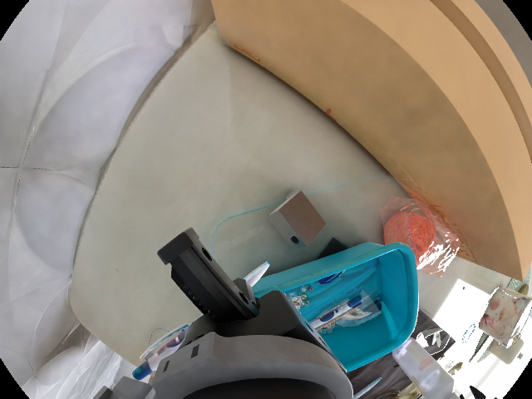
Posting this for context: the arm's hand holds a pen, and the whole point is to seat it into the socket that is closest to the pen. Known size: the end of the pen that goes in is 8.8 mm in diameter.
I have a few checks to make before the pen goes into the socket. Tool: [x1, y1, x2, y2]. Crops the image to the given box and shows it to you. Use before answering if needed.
[240, 190, 340, 290]
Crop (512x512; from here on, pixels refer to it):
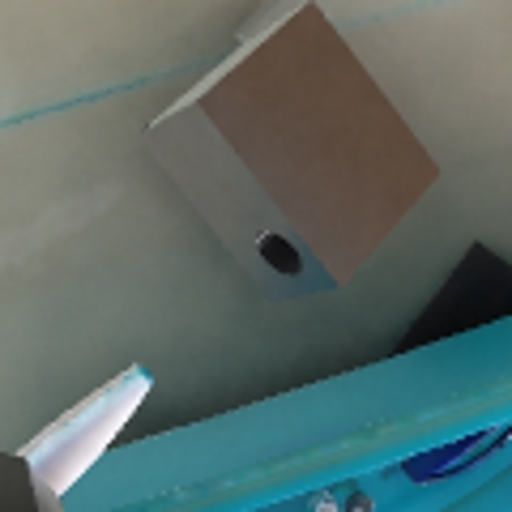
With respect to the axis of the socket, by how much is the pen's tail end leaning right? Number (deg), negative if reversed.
0
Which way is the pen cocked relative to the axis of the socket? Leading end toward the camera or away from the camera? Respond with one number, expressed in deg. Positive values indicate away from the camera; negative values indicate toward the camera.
-2
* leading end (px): [146, 371]
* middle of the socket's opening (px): [278, 253]
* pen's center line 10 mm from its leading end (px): [101, 414]
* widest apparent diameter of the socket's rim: 58 px
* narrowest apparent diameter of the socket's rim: 29 px
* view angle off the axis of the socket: 60 degrees
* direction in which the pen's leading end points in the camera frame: [0.68, -0.54, 0.50]
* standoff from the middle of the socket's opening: 33.5 mm
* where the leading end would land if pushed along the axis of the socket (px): [278, 239]
